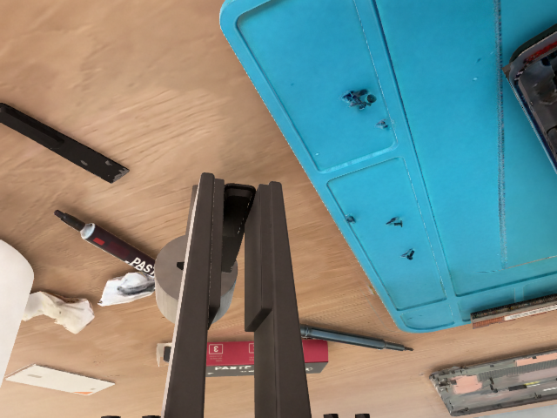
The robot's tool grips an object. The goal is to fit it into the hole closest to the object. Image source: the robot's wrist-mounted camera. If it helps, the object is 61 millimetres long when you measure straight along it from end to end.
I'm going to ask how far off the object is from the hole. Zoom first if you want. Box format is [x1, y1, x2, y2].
[140, 160, 310, 330]
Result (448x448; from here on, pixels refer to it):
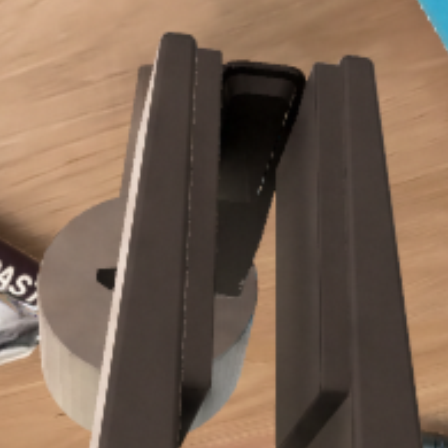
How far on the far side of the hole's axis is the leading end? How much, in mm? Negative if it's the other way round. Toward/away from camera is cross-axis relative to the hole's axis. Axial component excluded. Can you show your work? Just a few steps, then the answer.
Leading end at x=191, y=297, hole at x=149, y=280
Gap along the axis ≈ 13.3 mm
Pushed straight in, it lands at x=185, y=338
Its miss has a component of 54.1 px closer to the camera
Scale that way ≈ 5.19 px/mm
Offset = 54.1 / 5.19 = 10.4 mm
Final answer: -10.4
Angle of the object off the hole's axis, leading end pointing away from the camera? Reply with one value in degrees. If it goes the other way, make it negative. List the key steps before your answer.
Leading end at x=191, y=297
50 mm back along its center line: x=251, y=122
If it were straight, that would be at x=218, y=94
The difference has a component of 22.4 px closer to the camera
At about 6.14 px/mm, that's 22.4 / 6.14 = 3.6 mm
Its tail end leans asin(3.6 / 50) = 4° that way, so its leading end points farther from the camera
Final answer: 4
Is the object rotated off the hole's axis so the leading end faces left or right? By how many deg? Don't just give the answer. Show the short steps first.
Leading end at x=191, y=297
50 mm back along its center line: x=251, y=122
If it were straight, that would be at x=218, y=94
The difference has a component of 34.4 px right
At about 8.04 px/mm, that's 34.4 / 8.04 = 4.3 mm
Its tail end leans asin(4.3 / 50) = 5° that way, so its leading end points left
Final answer: 5° left
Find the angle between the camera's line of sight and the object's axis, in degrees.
27
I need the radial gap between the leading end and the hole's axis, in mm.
12.6
